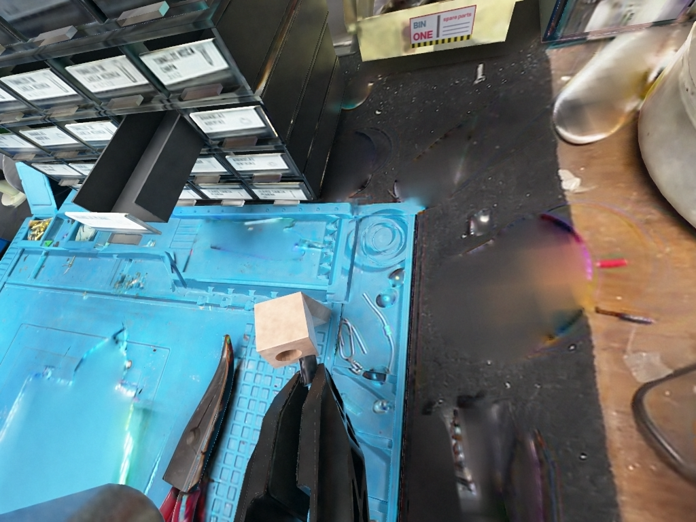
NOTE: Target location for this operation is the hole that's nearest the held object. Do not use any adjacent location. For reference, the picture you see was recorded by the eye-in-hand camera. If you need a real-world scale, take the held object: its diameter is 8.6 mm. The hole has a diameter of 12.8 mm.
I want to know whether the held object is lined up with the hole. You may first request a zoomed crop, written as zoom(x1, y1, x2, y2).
zoom(260, 300, 370, 410)
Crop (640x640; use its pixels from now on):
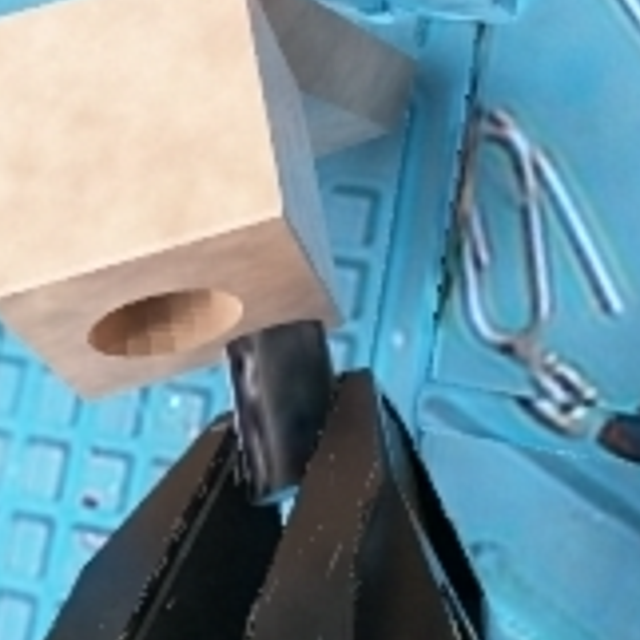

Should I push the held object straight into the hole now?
Not yet. Swing the held object's back end 11° to the near side, pivoting on its leading end. Move the held object 8.6 mm left. Then push it straight in.
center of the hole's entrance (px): (166, 324)
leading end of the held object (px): (274, 335)
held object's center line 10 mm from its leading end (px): (297, 459)
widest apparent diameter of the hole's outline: 159 px
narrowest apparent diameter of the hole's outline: 61 px
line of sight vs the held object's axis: 80°
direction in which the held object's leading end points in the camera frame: [-0.26, -0.85, 0.46]
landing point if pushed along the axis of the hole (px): (268, 301)
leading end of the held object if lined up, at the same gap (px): (170, 359)
